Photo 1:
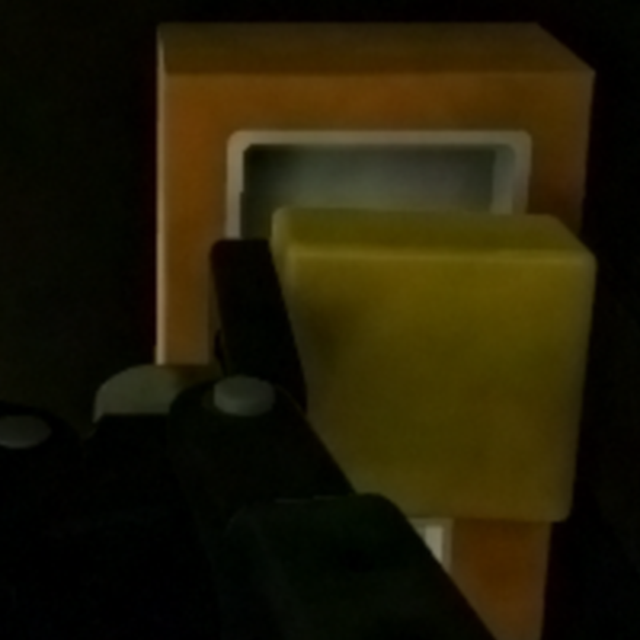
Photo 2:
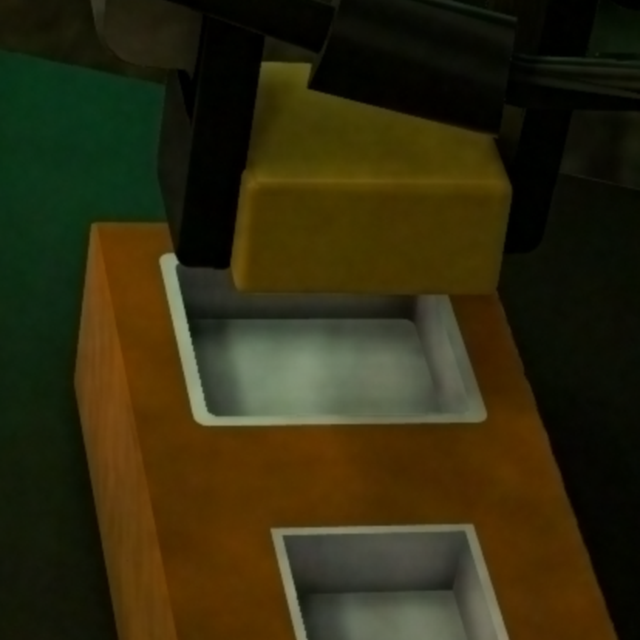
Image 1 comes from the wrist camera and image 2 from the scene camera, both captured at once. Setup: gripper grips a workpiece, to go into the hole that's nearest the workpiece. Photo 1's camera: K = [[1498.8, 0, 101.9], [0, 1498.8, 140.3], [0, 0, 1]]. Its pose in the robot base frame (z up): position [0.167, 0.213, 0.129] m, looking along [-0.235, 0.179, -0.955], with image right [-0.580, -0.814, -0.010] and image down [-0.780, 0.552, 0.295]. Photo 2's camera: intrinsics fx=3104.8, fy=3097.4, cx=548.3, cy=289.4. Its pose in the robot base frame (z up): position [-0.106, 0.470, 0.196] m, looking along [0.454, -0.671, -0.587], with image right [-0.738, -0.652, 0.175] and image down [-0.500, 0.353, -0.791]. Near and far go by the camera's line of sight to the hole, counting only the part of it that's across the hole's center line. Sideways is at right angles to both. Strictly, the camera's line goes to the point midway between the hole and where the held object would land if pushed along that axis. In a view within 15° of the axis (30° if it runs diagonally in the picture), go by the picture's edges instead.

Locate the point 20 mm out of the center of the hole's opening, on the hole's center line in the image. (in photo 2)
[341, 209]
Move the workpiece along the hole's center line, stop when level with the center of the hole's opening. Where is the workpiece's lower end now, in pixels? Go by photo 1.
[379, 275]
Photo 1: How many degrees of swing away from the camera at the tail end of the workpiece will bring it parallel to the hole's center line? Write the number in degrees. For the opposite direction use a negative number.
4
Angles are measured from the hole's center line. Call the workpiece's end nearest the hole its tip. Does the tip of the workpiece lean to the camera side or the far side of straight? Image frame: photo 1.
It leans to the far side, by 4°.
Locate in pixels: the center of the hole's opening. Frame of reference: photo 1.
[373, 263]
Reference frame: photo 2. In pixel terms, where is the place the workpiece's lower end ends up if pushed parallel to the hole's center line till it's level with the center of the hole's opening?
[329, 343]
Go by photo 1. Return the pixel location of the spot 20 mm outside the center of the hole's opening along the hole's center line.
[402, 330]
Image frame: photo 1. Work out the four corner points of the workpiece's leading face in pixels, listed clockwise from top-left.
[272, 202], [559, 212], [534, 461], [258, 451]
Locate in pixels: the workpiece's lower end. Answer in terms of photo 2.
[348, 232]
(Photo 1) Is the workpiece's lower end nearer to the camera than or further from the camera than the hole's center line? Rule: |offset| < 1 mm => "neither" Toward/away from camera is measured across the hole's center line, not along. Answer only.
further
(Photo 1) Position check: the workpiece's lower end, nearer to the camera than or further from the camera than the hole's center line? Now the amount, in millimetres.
further, 2 mm
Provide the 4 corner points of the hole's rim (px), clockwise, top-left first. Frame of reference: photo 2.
[173, 261], [423, 261], [472, 413], [208, 416]
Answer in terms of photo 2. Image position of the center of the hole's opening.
[320, 336]
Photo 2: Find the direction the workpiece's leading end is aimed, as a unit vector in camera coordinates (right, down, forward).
[-0.14, 0.83, 0.53]
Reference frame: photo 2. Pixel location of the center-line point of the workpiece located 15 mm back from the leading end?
[362, 127]
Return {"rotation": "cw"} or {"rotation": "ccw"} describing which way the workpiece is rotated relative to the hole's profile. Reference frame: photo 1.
{"rotation": "cw"}
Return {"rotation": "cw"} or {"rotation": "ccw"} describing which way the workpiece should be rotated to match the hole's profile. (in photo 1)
{"rotation": "ccw"}
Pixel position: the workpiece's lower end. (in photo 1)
[405, 334]
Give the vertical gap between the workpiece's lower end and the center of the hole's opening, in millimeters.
18 mm
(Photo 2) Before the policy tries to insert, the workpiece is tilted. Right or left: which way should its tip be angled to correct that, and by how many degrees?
Left, 2 degrees
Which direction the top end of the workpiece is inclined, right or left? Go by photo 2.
It is inclined to the left.
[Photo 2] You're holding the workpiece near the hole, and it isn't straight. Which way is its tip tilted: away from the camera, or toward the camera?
toward
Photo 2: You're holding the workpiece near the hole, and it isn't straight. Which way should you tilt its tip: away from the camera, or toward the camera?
away
